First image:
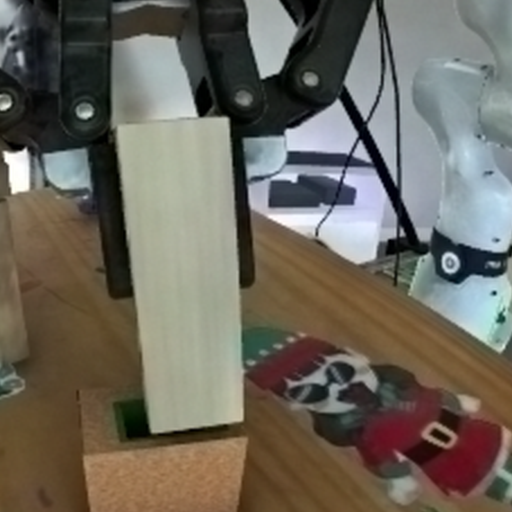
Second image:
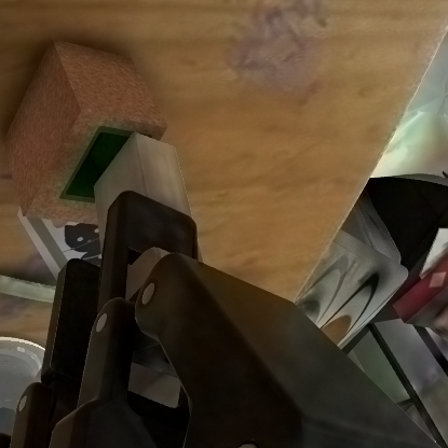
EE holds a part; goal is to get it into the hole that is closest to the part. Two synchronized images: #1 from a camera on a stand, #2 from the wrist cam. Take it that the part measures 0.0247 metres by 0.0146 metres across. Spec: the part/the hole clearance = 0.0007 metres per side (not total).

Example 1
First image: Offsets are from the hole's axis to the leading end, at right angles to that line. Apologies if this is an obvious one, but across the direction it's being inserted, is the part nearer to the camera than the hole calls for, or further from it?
nearer
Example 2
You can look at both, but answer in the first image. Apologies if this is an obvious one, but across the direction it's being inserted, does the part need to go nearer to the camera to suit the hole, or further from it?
further
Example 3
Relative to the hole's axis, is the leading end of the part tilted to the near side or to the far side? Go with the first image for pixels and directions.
near side
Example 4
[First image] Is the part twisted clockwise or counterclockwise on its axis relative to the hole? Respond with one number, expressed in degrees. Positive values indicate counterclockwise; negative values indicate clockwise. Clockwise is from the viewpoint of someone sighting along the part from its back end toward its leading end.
-3
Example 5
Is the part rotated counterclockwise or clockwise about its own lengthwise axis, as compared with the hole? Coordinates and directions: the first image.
clockwise
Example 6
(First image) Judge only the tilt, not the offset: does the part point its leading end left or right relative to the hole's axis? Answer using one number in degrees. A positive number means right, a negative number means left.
6
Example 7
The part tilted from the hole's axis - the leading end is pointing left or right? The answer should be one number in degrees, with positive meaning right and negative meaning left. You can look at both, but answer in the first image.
6
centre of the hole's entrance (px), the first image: (169, 415)
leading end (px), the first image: (193, 415)
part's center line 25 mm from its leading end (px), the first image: (186, 327)
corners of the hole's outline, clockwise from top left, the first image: (120, 403), (207, 394), (221, 428), (127, 439)
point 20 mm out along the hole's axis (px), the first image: (169, 355)
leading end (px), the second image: (133, 166)
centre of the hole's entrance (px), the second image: (105, 167)
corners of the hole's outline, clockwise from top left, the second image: (100, 131), (146, 140), (109, 200), (64, 194)
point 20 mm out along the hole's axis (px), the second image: (124, 215)
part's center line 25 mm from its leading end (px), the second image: (144, 228)
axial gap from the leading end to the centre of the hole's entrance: 4.0 mm
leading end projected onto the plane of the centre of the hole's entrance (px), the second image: (129, 157)
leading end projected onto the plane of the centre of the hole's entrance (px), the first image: (192, 426)
